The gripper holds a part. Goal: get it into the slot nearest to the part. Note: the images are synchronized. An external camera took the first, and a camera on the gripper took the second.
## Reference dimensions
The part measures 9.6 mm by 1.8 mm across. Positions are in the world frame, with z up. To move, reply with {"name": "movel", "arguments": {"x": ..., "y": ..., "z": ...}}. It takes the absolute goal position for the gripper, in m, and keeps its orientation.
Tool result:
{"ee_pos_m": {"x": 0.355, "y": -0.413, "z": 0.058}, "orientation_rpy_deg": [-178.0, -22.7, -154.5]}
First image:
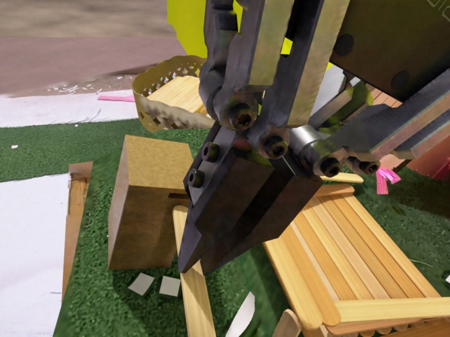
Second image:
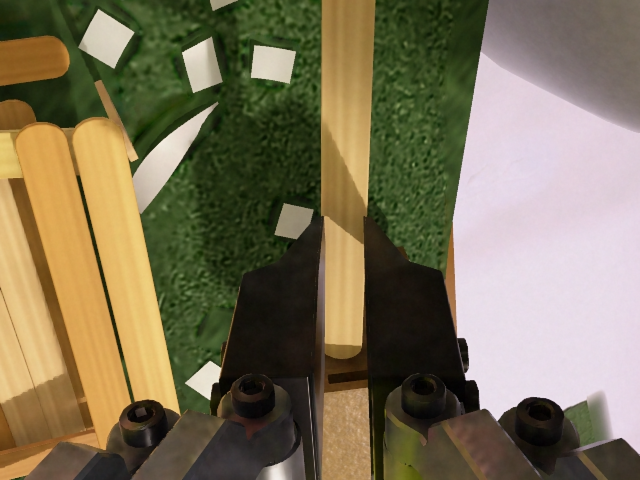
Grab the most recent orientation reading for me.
[-178.0, -22.7, -154.5]
